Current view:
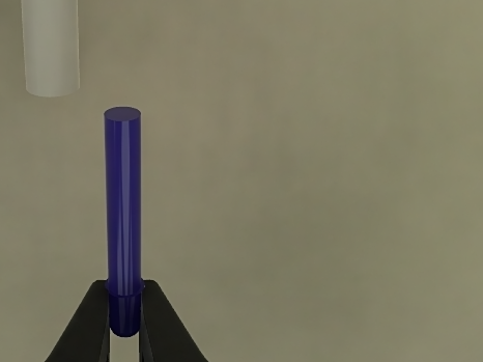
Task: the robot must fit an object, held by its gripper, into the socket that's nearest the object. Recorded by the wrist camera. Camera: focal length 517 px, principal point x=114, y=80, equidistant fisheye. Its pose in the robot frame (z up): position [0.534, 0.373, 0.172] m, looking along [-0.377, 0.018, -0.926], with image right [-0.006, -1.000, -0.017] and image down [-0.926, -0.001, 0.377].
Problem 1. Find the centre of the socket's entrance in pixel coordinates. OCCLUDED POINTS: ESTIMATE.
x=53, y=86

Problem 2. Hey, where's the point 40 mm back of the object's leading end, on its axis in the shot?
x=124, y=297

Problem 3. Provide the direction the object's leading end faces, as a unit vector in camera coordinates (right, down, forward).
[-0.02, -0.94, -0.34]

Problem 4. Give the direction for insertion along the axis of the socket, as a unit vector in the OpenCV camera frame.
[-0.01, -0.94, -0.34]

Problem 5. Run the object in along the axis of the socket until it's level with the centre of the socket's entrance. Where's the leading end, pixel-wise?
x=122, y=80

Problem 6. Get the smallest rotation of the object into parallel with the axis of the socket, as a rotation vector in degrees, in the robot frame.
[0, 0, -1]

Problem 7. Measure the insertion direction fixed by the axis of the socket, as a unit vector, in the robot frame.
[1.00, 0.00, -0.03]

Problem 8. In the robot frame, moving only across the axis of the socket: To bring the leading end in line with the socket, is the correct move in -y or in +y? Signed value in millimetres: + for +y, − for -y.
10.6

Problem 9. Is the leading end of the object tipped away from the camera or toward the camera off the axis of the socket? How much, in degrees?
Away, 1 degree

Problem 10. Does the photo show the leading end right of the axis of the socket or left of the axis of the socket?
Right

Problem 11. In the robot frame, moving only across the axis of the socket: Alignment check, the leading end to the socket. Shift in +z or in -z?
+z

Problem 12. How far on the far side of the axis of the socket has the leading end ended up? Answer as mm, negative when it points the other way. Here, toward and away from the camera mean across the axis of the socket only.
2.1

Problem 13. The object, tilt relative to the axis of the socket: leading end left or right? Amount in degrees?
Left, 1 degree

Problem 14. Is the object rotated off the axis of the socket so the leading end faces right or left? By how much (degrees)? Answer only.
Left, 1 degree
